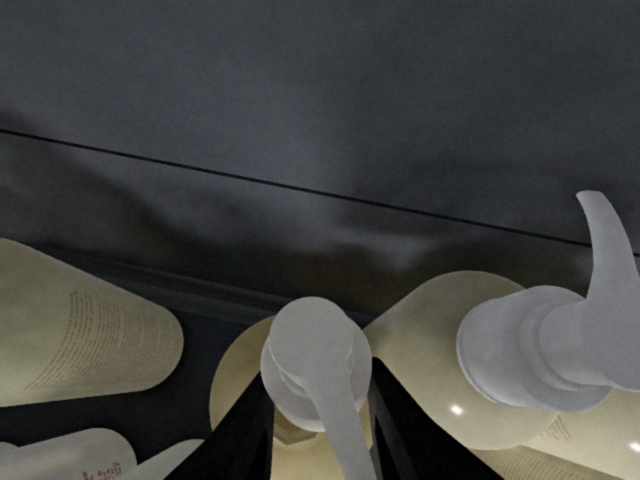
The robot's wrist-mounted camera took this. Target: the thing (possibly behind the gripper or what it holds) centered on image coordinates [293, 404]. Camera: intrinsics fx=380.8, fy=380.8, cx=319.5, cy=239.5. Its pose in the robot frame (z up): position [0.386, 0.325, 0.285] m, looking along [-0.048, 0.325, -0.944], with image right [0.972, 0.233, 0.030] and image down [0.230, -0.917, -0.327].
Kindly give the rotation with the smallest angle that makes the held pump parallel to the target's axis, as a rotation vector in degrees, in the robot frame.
[12, 7, 0]

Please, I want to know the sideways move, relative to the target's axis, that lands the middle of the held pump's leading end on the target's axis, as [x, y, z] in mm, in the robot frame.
[-6.1, -10.5, 0.0]

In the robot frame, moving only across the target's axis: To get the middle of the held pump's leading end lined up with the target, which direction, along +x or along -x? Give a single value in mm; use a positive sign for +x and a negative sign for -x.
-6.1

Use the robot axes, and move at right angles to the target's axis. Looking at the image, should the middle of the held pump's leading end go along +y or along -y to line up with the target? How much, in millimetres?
-y, 10.5 mm

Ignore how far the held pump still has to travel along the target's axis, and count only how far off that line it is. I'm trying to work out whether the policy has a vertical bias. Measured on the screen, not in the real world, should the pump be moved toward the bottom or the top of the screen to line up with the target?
Bottom

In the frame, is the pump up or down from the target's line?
It's up from the line in the frame.

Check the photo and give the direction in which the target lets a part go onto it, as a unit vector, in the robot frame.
[0.00, 0.00, -1.00]

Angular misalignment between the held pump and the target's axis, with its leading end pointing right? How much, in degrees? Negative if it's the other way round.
5

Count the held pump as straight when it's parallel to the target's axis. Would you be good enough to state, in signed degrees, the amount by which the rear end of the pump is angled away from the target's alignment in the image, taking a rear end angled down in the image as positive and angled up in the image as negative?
-13°

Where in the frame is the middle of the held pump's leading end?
x=319, y=377

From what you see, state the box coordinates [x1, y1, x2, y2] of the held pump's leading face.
[271, 329, 369, 431]

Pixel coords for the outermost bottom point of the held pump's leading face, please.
x=319, y=431

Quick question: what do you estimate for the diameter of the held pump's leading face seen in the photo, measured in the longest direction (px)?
102 px

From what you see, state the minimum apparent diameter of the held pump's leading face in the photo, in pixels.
98 px

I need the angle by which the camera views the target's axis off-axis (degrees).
5°

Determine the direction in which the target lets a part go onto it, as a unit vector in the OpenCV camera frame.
[-0.03, 0.33, 0.94]

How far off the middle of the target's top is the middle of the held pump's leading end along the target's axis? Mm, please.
Can't tell exactly from nearly end-on: probably 14 to 28 mm. A look from the side would help.

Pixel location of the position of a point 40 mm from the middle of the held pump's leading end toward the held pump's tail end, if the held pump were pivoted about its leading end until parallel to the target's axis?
x=325, y=379

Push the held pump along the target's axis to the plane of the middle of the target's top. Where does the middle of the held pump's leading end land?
x=318, y=376
